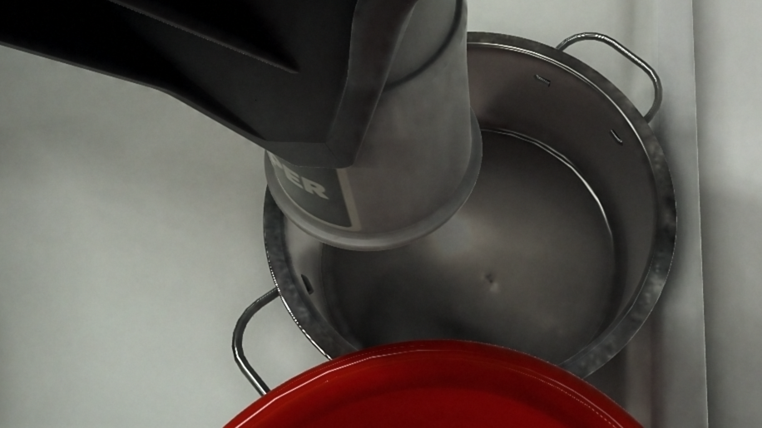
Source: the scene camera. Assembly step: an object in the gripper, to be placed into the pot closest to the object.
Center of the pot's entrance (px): [472, 194]
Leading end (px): [375, 152]
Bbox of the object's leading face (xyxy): [266, 65, 481, 252]
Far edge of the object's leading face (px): [369, 65]
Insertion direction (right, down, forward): [-0.05, 0.50, 0.86]
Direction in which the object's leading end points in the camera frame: [-0.06, 0.50, 0.86]
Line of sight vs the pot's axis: 25 deg
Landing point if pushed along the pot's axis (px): [384, 191]
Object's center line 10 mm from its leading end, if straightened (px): [370, 129]
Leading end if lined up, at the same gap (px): [473, 155]
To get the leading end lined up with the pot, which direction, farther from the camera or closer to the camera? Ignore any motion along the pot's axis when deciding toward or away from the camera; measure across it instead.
Closer
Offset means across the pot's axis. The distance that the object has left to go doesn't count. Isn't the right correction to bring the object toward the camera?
Yes
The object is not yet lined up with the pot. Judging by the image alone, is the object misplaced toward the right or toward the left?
Toward the left
